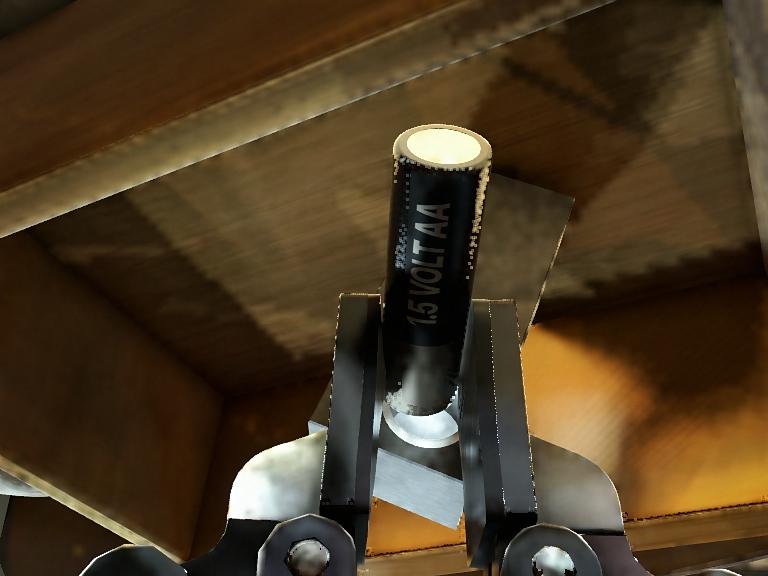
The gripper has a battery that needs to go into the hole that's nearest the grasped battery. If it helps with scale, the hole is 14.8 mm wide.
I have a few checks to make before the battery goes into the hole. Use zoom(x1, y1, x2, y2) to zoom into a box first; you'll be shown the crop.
zoom(180, 110, 620, 550)
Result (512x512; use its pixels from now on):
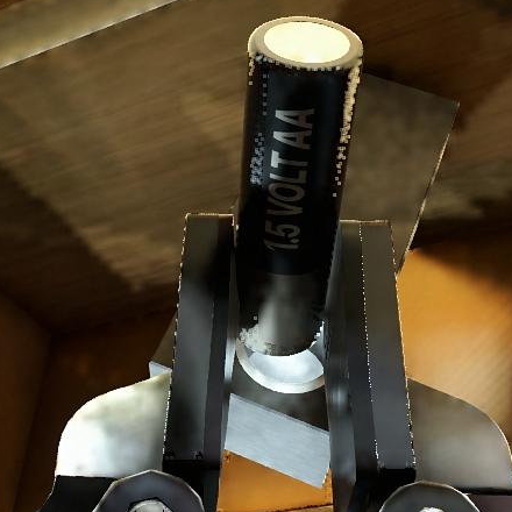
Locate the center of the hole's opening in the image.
[290, 341]
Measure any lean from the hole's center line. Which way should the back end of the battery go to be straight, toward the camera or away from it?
Toward the camera, by 15°.
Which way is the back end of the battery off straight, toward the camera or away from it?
Away from the camera, by 15°.
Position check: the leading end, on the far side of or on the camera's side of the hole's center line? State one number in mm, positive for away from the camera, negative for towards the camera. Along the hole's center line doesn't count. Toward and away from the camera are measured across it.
-0.4
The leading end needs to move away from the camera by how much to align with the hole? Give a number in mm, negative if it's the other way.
0.4
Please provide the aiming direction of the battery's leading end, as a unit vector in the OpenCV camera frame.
[-0.05, 0.78, 0.63]
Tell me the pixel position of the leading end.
[275, 329]
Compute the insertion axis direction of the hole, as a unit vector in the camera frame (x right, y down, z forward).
[-0.03, 0.59, 0.81]
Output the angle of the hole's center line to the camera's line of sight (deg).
28
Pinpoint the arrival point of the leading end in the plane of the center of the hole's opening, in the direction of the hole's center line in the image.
[274, 341]
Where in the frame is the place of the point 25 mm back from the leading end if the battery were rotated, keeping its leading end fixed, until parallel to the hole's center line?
[287, 239]
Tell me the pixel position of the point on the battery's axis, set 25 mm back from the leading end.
[289, 205]
